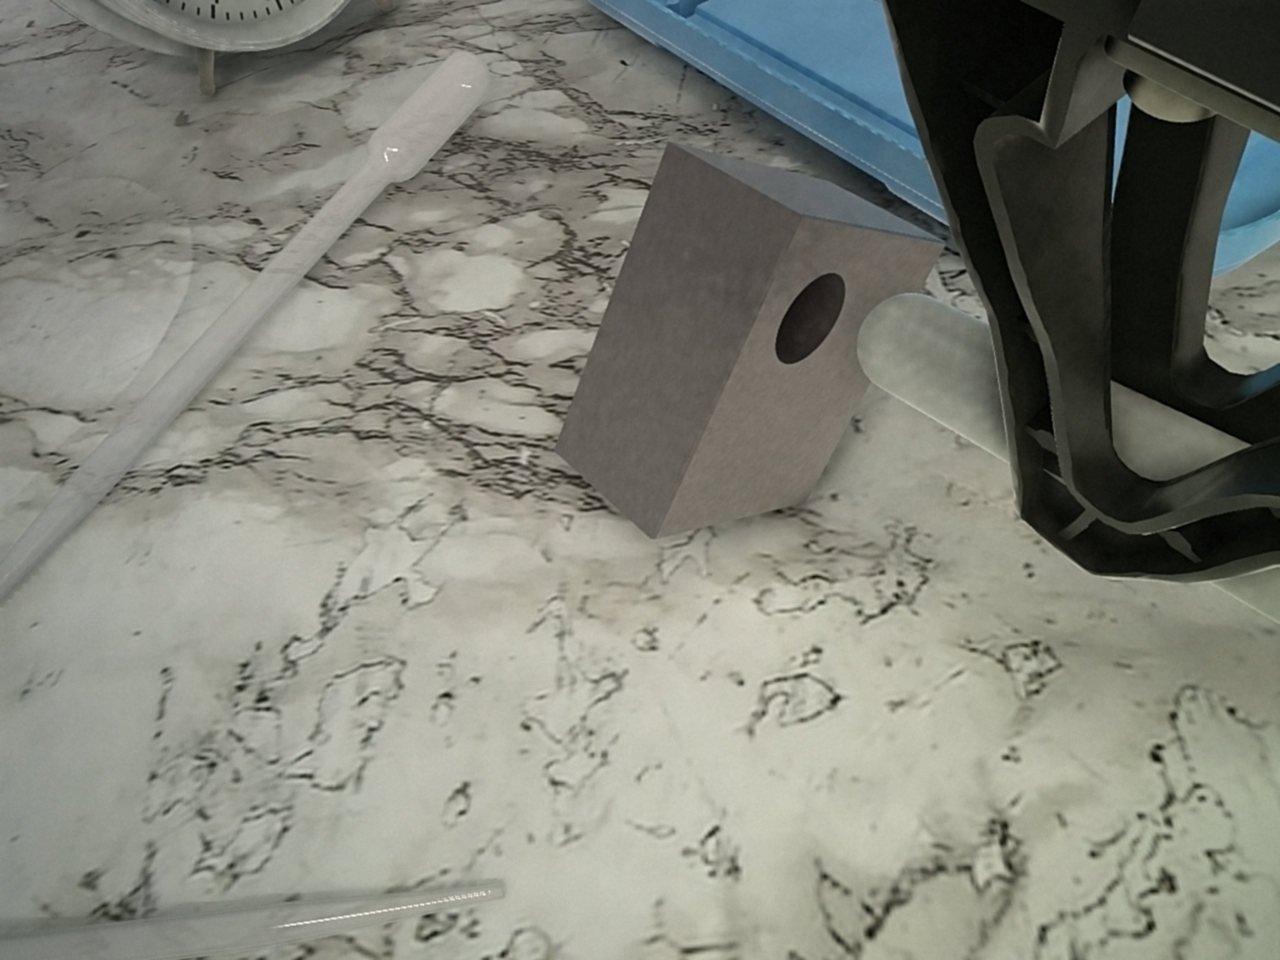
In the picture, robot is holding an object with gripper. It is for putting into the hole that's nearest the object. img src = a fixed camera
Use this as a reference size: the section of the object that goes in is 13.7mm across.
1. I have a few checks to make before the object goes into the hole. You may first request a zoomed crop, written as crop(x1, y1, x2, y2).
crop(730, 40, 1210, 520)
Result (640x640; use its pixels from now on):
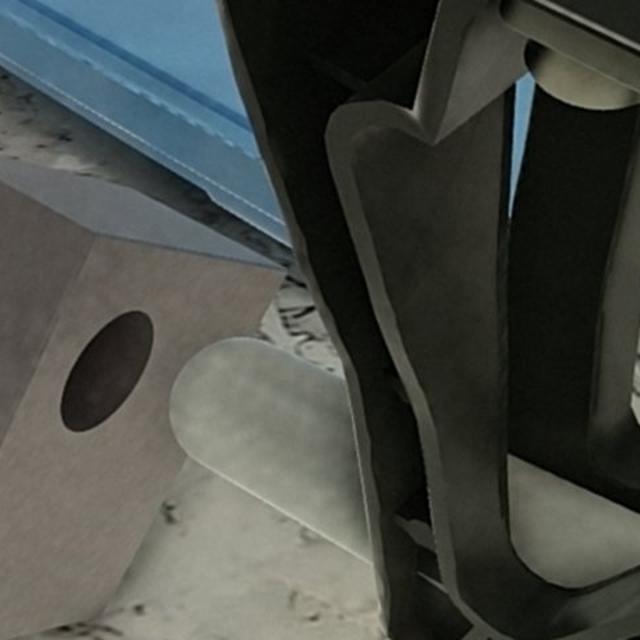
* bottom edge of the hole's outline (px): [70, 430]
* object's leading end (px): [184, 378]
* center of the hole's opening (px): [107, 373]

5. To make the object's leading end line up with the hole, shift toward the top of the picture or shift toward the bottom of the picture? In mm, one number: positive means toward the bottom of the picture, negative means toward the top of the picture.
4
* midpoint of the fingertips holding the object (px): [494, 601]
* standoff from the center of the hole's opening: 9 mm
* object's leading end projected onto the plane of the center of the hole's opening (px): [119, 338]
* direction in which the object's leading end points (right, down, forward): [-0.67, -0.52, 0.54]

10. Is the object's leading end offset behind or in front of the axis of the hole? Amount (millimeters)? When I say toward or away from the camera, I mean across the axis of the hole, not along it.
2 mm in front

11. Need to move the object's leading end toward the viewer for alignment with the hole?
no

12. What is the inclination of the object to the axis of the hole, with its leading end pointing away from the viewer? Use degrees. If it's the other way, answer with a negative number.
1

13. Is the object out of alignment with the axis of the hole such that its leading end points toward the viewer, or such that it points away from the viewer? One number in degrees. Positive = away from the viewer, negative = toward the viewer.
1

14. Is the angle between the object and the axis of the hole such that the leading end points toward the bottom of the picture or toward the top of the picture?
down
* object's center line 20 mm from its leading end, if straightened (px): [347, 476]
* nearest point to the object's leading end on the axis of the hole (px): [170, 412]
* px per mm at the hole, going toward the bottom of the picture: 9.3
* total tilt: 3°
